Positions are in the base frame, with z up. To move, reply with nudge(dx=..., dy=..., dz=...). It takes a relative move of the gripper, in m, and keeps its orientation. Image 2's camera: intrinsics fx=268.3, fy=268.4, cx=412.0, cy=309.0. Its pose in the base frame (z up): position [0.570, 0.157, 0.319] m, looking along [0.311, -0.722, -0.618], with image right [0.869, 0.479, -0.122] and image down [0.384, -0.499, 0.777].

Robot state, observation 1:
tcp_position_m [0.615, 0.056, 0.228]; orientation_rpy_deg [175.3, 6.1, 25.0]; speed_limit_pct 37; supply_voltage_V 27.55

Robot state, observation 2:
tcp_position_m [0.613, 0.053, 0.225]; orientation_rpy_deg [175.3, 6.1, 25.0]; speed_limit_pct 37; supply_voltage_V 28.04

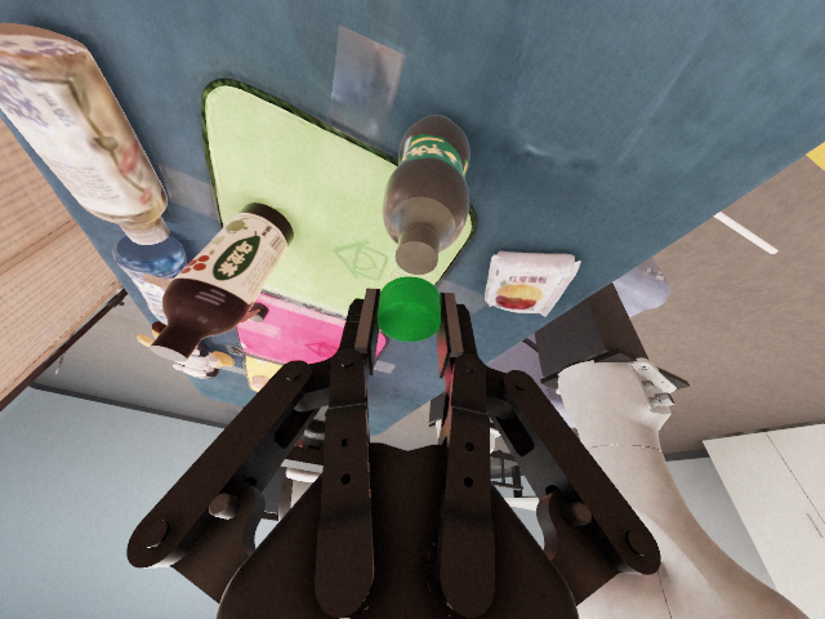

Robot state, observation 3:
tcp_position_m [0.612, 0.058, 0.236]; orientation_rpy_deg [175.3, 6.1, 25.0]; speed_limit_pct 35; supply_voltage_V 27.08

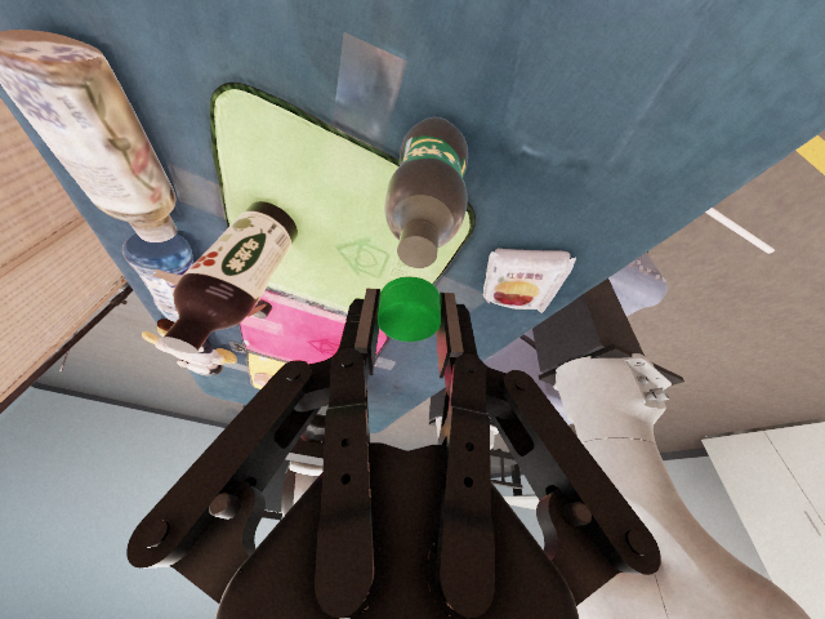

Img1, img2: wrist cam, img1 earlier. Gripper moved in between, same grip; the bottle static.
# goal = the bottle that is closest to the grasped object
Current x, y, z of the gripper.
[0.612, 0.058, 0.236]

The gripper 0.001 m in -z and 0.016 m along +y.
nudge(dx=0.000, dy=0.016, dz=-0.001)

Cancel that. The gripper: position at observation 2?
[0.613, 0.053, 0.225]
